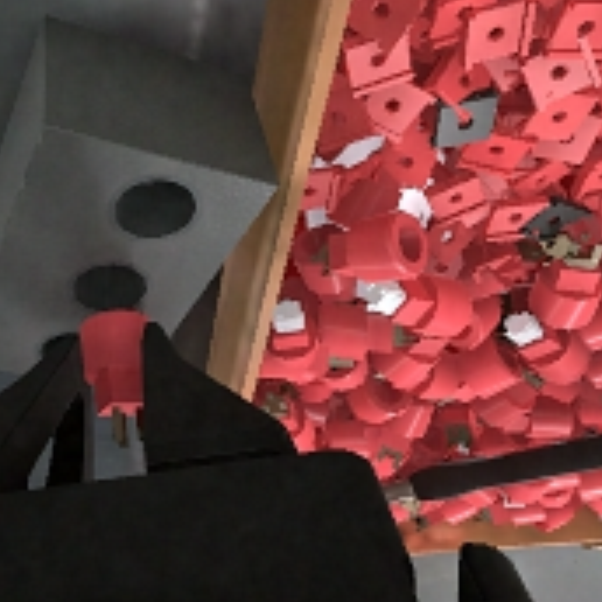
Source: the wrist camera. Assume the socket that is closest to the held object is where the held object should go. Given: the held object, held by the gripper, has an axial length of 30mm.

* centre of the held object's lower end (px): (114, 322)
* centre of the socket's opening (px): (109, 288)
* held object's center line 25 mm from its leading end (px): (125, 424)
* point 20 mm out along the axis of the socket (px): (114, 359)
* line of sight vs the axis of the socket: 51°
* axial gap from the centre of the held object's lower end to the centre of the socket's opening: 4 mm
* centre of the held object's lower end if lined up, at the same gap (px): (110, 302)
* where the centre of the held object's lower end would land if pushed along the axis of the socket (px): (113, 308)
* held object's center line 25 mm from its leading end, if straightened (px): (120, 413)
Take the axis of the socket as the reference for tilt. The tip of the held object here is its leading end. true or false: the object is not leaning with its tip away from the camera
true
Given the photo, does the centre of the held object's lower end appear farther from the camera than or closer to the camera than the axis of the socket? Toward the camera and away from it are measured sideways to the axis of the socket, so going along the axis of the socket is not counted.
farther
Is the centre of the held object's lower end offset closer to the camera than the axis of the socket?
no
